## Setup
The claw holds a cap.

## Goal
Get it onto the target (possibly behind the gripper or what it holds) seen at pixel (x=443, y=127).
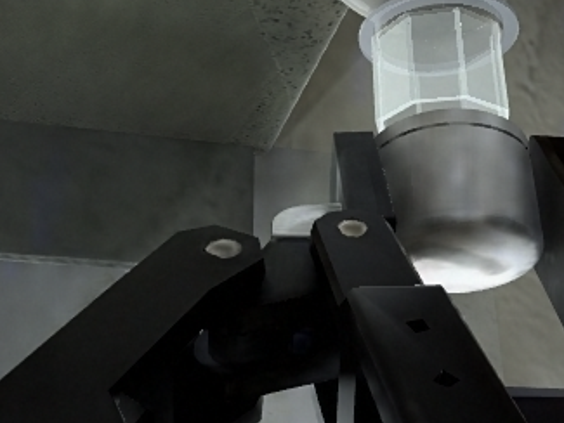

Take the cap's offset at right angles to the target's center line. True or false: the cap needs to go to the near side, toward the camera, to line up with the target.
True

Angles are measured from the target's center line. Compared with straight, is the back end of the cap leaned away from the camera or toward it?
Toward the camera

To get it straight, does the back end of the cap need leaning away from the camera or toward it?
Away from the camera

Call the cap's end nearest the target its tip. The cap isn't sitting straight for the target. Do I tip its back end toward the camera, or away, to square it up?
Away
